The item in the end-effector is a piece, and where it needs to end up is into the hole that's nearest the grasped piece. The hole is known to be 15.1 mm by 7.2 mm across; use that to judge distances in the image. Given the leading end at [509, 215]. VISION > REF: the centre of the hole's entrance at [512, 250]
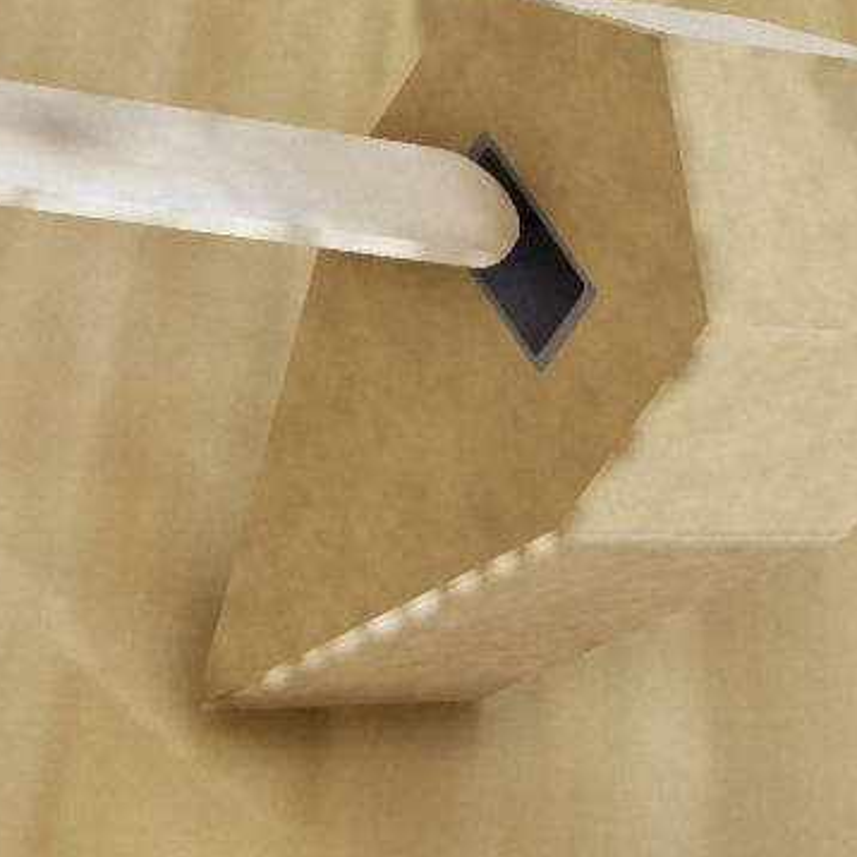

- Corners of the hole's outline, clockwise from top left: [488, 144], [587, 287], [536, 359], [440, 215]
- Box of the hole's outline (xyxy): [440, 144, 587, 359]
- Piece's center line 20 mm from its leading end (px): [277, 181]
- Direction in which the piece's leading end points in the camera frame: [0.77, 0.12, 0.62]
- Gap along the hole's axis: 0.0030 m
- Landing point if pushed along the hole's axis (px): [540, 217]

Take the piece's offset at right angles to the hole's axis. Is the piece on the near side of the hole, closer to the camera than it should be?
Yes

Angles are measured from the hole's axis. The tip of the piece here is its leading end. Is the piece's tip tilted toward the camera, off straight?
Yes.

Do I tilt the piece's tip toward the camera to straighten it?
No.

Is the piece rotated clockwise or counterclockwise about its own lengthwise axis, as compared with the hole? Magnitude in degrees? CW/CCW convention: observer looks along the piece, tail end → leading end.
6° clockwise

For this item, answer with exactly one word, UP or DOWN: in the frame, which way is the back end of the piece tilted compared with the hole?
UP

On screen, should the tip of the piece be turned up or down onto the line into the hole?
up
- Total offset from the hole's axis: 0.0037 m
